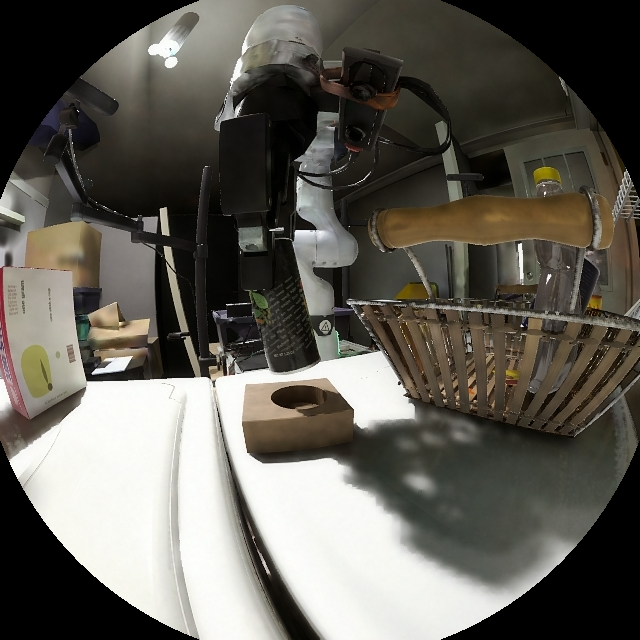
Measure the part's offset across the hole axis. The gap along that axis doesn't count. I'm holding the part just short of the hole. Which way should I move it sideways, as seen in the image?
Right.
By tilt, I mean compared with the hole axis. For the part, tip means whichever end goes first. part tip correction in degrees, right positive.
-13
